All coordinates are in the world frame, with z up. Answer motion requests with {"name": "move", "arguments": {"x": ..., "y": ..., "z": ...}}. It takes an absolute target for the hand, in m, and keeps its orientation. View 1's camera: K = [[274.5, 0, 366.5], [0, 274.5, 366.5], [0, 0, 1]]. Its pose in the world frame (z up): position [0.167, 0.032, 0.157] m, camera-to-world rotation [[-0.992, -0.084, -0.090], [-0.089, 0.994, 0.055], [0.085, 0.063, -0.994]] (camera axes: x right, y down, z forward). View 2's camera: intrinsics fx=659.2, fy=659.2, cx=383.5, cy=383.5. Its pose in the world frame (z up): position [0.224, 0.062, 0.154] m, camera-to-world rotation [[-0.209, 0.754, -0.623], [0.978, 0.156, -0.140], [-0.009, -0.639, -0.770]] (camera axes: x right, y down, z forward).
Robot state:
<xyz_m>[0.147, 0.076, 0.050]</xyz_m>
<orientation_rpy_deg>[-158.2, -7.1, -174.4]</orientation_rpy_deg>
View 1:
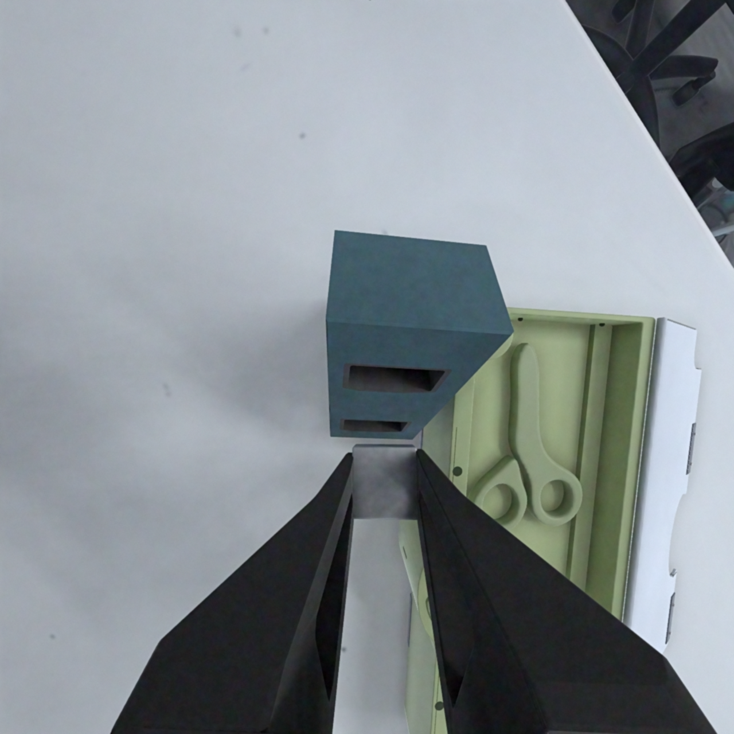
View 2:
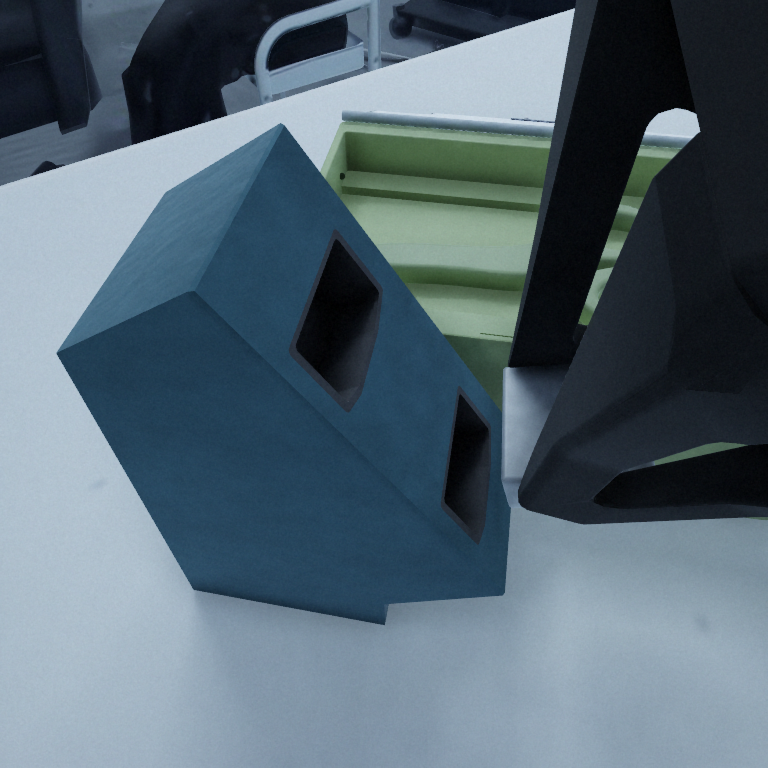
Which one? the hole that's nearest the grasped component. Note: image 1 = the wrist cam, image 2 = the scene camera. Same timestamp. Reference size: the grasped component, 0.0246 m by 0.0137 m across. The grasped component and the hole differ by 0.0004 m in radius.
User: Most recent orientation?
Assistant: [-158.2, -7.1, -174.4]

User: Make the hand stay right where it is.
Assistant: {"name": "move", "arguments": {"x": 0.147, "y": 0.076, "z": 0.050}}

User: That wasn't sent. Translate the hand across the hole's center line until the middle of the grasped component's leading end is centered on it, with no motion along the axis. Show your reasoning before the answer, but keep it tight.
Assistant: Now at [0.147, 0.076, 0.050]
Move by [0.004, 0.001, -0.001]
x: 0.147 + 0.004 = 0.151
y: 0.076 + 0.001 = 0.077
z: 0.050 - 0.001 = 0.049
Final answer: {"name": "move", "arguments": {"x": 0.151, "y": 0.077, "z": 0.049}}
